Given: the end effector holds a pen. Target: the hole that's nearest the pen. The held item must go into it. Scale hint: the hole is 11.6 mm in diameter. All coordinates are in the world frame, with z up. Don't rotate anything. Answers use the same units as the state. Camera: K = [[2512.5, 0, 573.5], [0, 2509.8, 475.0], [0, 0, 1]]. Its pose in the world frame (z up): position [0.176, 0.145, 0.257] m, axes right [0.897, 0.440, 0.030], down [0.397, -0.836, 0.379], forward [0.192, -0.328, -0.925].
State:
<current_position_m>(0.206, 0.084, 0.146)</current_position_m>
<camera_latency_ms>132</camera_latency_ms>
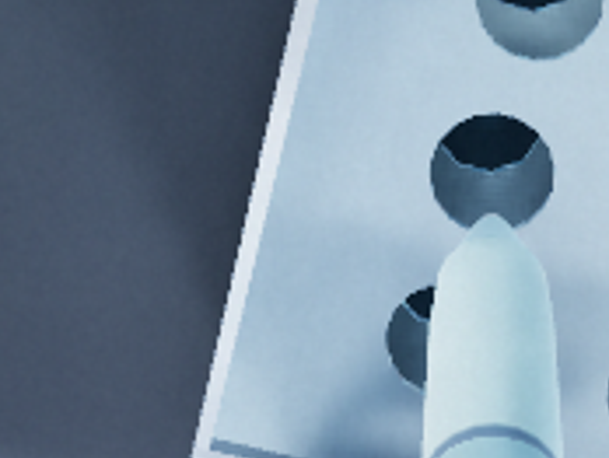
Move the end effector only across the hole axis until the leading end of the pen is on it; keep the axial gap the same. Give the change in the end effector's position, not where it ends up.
(-0.001, 0.002, 0.000)
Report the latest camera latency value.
132 ms
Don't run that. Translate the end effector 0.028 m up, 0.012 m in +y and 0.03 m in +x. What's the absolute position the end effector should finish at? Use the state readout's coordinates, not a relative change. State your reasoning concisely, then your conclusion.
Now at (0.206, 0.084, 0.146)
Move by (0.030, 0.012, 0.028)
x: 0.206 + 0.030 = 0.236
y: 0.084 + 0.012 = 0.096
z: 0.146 + 0.028 = 0.174
So: (0.236, 0.096, 0.174)
